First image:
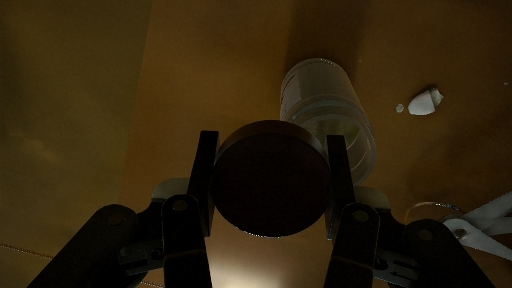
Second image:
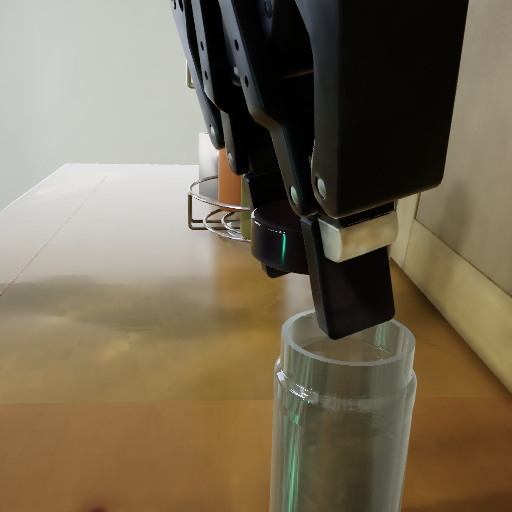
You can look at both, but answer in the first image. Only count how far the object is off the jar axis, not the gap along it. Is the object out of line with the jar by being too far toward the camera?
Yes
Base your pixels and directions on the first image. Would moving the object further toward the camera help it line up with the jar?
No
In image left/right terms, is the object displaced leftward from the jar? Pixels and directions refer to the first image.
Yes
